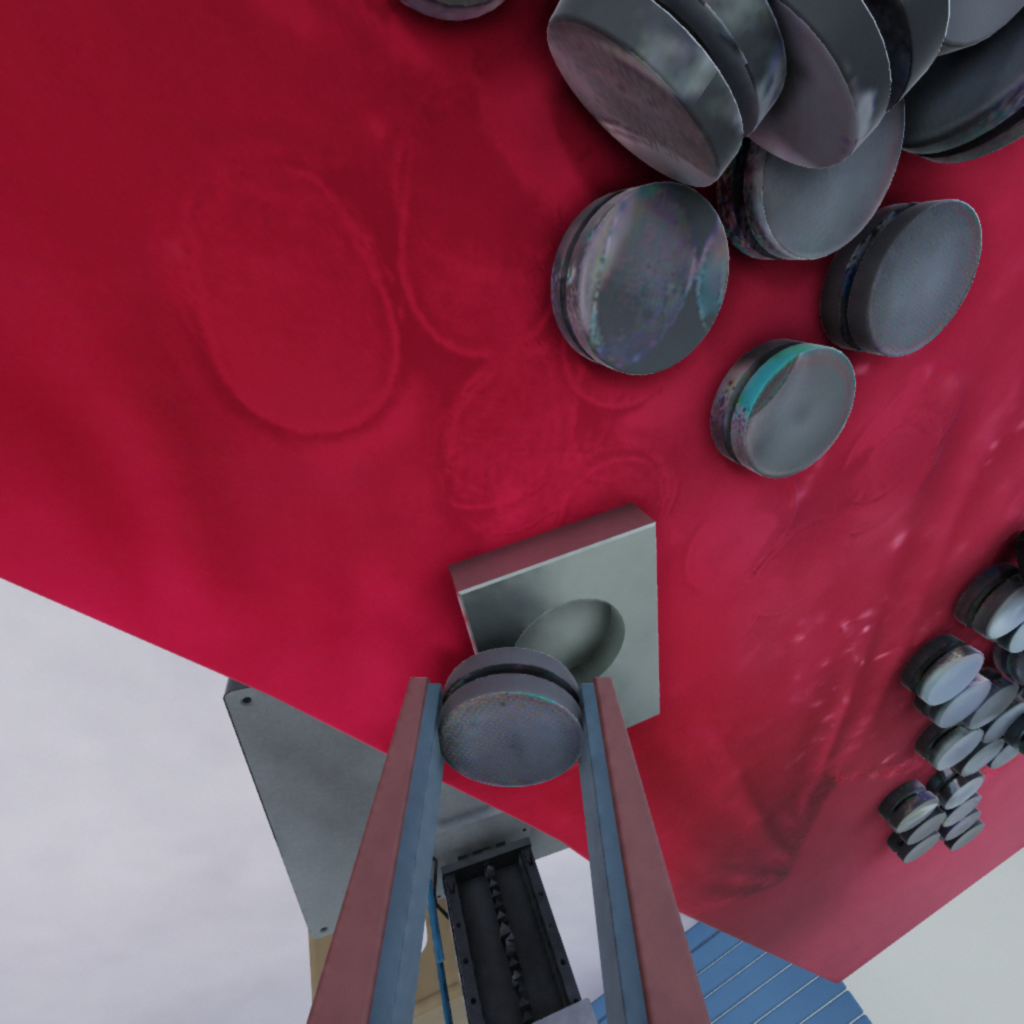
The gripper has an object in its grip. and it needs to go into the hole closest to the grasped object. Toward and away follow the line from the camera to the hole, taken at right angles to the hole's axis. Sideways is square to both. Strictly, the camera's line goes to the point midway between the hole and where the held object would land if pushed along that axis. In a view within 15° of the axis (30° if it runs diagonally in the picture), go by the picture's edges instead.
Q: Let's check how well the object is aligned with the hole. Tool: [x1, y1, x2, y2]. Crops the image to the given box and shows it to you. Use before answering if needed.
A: [320, 430, 740, 850]
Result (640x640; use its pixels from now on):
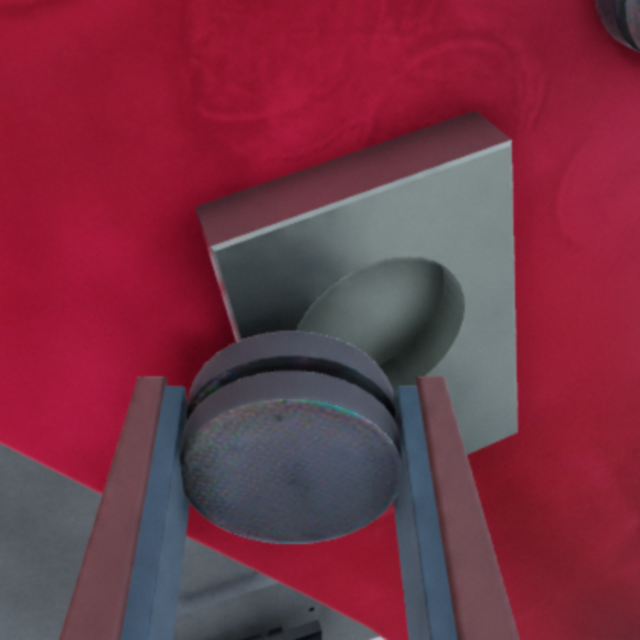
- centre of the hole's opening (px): [380, 335]
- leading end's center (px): [291, 405]
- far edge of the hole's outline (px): [404, 390]
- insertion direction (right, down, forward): [-0.32, -0.45, 0.84]
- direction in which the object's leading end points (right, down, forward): [0.01, -0.48, 0.88]
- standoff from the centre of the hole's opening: 9.5 mm
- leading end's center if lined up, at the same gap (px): [403, 373]
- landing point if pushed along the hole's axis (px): [273, 363]
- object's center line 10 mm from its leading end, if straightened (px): [312, 456]
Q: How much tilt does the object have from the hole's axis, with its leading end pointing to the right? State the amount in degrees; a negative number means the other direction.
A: 18
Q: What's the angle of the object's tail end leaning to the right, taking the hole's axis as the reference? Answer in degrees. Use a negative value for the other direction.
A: -18
